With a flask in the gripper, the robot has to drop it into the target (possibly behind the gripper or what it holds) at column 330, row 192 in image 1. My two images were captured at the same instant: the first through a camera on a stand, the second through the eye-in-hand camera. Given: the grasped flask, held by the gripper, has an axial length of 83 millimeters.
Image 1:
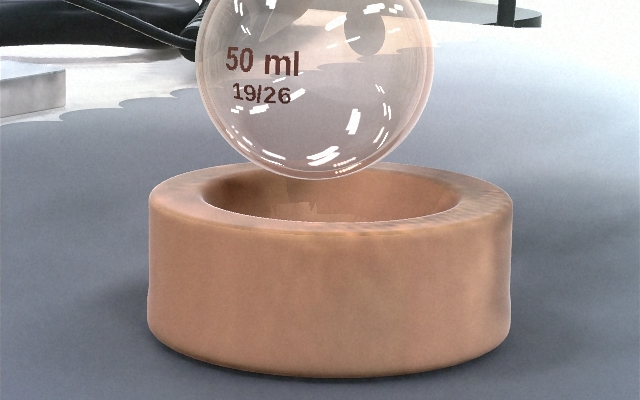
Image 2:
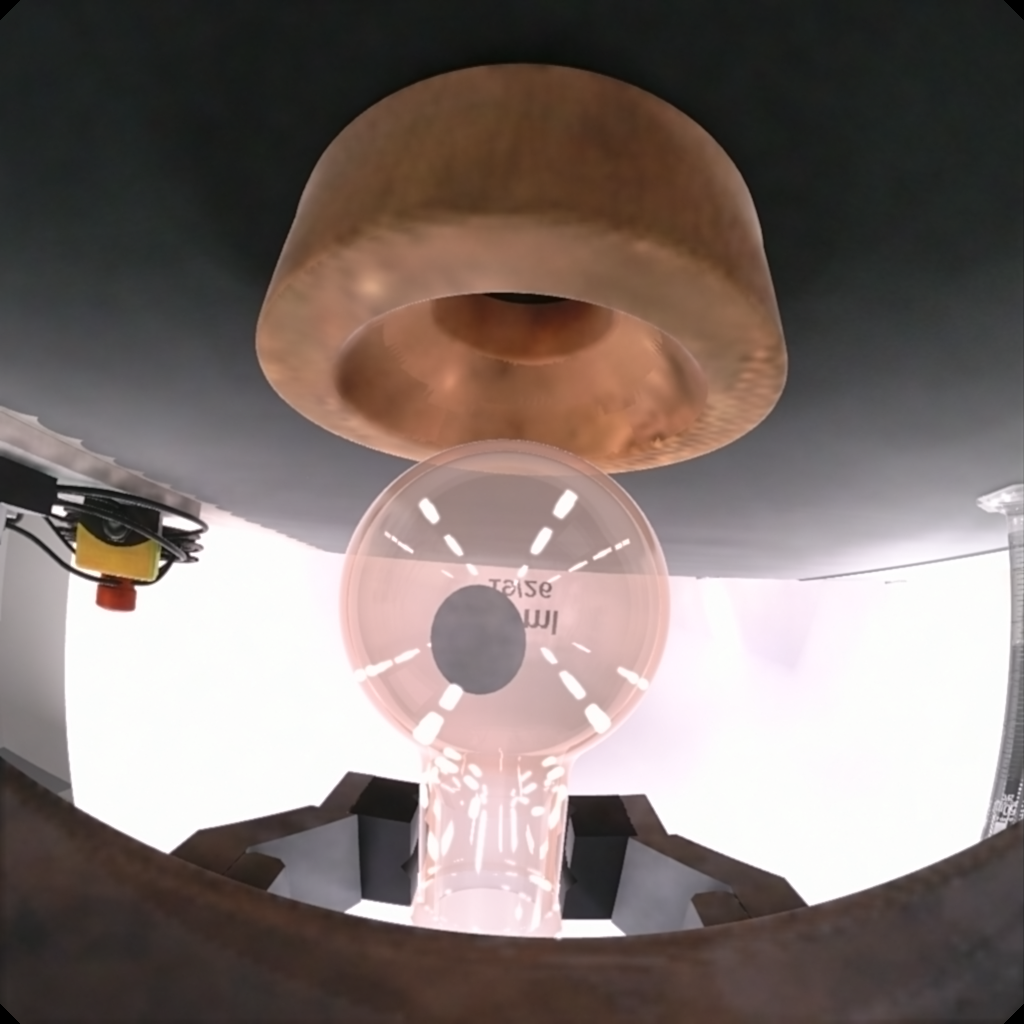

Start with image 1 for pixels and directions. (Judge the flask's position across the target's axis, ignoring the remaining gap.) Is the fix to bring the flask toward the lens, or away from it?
Away from the lens, 5.1 mm.

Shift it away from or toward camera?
Away

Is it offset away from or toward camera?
Toward

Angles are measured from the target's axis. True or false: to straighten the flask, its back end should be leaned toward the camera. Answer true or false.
false

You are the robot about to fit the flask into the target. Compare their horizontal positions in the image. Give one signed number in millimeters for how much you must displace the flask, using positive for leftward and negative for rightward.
-3.6 mm

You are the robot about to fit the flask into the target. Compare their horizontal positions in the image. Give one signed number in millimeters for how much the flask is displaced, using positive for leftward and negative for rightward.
+3.6 mm
